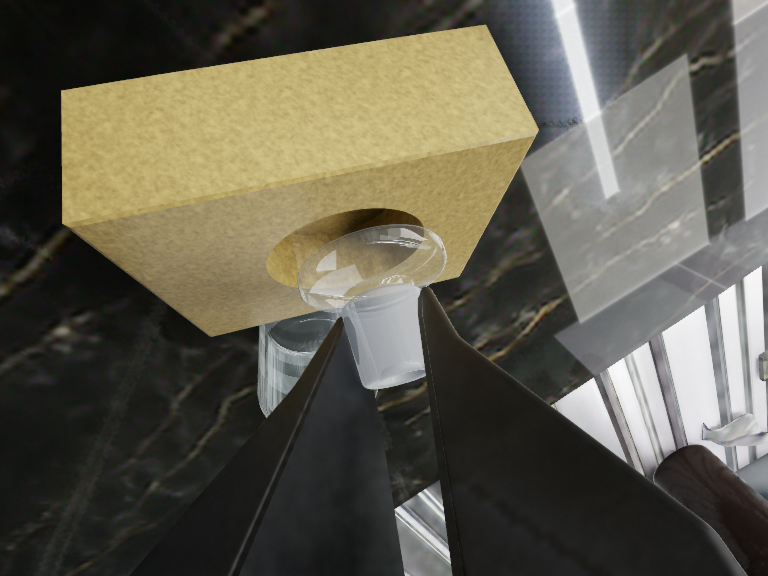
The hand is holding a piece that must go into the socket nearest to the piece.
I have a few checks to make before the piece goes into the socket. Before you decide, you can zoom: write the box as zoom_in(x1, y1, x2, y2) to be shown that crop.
zoom_in(190, 130, 500, 440)
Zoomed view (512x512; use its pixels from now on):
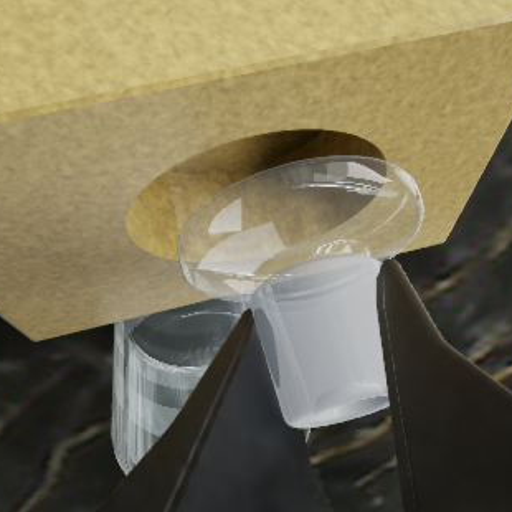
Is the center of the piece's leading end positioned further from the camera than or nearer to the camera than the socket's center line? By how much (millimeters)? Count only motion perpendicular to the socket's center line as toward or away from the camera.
Further, 3.8 mm
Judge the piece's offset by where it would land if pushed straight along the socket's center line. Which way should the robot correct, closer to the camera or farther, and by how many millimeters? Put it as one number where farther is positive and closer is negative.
-3.8 mm
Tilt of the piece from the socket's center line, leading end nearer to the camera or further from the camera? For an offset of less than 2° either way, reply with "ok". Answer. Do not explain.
ok
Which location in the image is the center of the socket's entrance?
[261, 205]
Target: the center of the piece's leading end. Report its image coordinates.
[297, 219]
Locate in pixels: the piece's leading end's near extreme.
[283, 158]
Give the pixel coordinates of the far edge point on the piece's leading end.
[307, 262]
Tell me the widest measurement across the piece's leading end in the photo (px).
245 px
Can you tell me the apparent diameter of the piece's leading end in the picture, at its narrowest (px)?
106 px
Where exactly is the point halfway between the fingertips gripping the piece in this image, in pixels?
[339, 315]
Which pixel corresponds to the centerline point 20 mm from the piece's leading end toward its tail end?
[331, 339]
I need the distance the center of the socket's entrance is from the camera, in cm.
10.6 cm
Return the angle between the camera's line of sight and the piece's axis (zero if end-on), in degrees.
65°
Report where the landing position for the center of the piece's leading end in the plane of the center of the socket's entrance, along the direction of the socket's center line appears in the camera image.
[294, 207]
